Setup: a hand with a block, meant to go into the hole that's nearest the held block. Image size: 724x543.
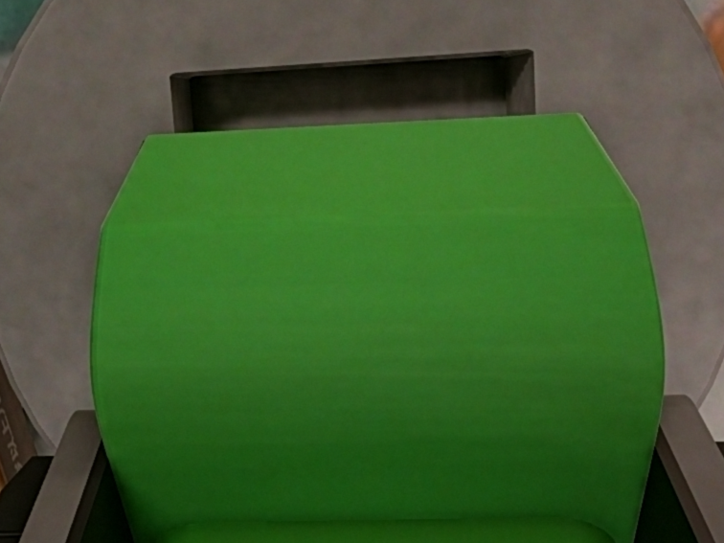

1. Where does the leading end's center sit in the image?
(367, 297)
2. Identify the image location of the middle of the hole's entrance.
(361, 241)
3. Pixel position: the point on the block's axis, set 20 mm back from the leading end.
(371, 387)
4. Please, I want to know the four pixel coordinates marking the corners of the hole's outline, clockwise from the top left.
(169, 73), (533, 48), (545, 402), (199, 423)
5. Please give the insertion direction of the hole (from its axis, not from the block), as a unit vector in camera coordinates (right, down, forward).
[0.01, -0.11, 0.99]
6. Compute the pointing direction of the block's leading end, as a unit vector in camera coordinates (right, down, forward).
[0.04, -0.50, 0.86]
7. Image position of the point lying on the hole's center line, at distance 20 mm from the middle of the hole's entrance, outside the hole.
(369, 266)
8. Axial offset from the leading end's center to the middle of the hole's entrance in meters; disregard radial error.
Can't tell exactly from nearly end-on: roughly 0.0120 to 0.0270 m. A look from the side would help.
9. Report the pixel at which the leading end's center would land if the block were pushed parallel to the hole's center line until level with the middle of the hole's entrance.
(362, 275)
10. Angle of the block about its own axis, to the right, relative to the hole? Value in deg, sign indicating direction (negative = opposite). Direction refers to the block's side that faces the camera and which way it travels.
0.0
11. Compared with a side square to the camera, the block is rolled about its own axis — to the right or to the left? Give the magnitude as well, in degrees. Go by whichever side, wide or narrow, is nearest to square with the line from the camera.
0.3 deg left
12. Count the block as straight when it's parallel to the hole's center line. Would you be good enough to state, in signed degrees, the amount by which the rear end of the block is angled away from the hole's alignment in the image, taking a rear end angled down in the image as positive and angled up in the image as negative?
+23.6°
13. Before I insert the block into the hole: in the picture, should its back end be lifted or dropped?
Lifted
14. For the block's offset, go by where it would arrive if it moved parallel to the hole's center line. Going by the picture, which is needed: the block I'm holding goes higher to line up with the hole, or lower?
higher
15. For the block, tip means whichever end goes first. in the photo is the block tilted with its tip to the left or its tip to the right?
right
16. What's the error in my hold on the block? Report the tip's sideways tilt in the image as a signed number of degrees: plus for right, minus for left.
1.9°
